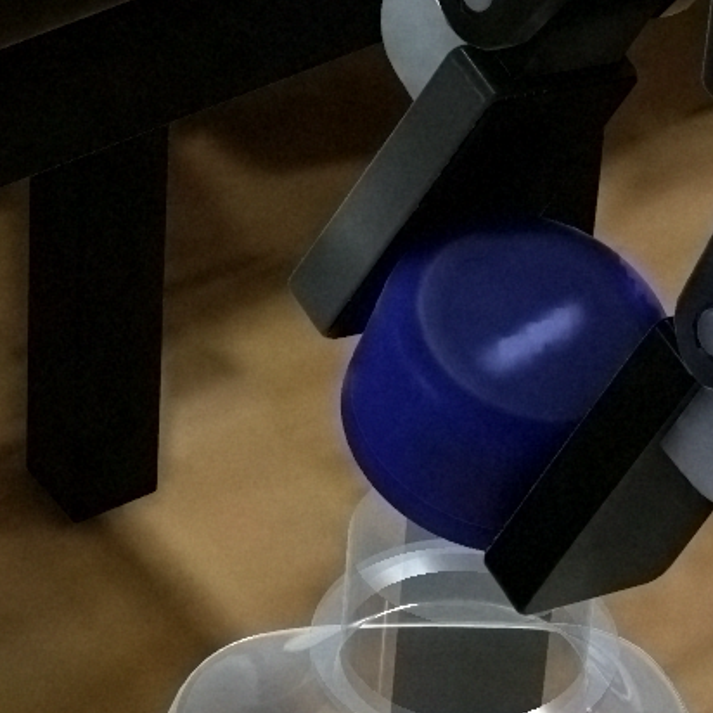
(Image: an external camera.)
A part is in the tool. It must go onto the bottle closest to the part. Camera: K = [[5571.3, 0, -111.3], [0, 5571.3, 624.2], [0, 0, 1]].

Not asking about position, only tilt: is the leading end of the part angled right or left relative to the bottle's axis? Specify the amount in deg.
left, 12°
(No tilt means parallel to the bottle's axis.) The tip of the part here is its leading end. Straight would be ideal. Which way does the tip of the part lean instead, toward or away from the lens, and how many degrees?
Away from the lens, 10°
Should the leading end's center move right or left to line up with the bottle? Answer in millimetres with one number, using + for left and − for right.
0
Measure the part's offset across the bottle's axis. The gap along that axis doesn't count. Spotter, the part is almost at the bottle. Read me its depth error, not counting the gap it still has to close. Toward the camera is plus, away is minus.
-3 mm
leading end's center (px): [488, 429]
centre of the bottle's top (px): [473, 539]
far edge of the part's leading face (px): [505, 309]
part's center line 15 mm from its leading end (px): [529, 342]
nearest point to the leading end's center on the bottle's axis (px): [481, 451]
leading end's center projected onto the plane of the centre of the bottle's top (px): [480, 516]
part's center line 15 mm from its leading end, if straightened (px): [499, 318]
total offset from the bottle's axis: 3 mm
